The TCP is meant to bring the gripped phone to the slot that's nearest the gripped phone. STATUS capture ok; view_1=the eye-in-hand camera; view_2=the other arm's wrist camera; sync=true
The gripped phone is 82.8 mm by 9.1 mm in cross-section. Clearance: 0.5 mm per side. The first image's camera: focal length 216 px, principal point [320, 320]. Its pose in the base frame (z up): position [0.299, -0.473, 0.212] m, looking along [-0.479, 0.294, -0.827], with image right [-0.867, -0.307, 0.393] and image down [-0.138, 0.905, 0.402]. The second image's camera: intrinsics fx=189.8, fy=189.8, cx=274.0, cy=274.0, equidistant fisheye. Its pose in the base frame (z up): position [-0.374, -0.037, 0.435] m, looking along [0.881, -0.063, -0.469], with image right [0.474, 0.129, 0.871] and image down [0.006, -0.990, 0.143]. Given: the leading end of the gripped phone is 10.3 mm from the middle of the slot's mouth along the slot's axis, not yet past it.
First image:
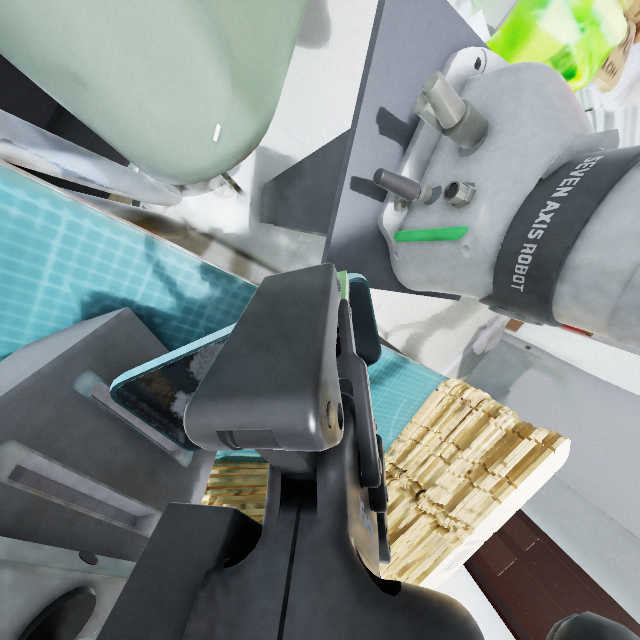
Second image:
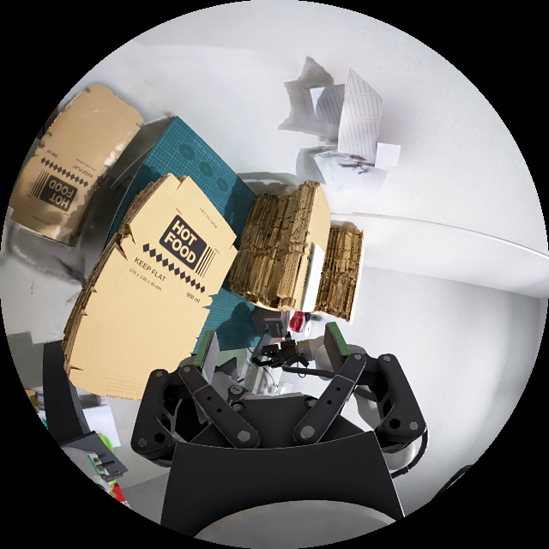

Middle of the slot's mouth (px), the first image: [145, 426]
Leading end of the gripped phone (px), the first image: [153, 423]
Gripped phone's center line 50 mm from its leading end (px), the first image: [225, 389]
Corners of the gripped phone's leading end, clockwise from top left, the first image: [112, 386], [188, 441], [186, 452], [105, 397]
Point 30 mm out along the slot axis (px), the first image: [184, 415]
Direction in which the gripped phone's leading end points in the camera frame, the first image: [-0.90, 0.42, -0.10]
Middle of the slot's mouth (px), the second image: [268, 329]
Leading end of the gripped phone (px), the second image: [269, 332]
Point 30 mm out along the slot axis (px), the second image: [267, 335]
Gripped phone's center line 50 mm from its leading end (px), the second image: [264, 341]
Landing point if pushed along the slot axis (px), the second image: [269, 330]
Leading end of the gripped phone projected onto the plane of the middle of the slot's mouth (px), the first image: [139, 426]
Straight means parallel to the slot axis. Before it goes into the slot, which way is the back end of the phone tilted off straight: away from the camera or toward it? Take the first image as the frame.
The back end is tilted 9.2° away from the camera.
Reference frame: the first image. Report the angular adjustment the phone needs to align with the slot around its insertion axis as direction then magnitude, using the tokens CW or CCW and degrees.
CW 1.9
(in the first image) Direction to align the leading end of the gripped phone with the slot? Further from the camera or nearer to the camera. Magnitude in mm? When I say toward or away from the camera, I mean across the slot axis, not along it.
Further, 3.7 mm
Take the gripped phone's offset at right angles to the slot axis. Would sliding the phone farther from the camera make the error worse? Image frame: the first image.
No
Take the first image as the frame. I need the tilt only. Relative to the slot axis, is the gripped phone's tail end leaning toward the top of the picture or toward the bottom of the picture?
Up
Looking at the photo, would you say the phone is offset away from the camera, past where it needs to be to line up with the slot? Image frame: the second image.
Yes
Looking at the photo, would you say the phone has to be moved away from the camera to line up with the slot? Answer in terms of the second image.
No
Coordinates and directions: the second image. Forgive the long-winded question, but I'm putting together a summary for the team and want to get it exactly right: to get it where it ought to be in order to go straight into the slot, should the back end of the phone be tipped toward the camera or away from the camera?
Toward
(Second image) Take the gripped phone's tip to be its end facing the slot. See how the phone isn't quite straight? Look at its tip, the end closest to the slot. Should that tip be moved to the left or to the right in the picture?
Left
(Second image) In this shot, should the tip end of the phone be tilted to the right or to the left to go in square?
It should be tilted to the left.
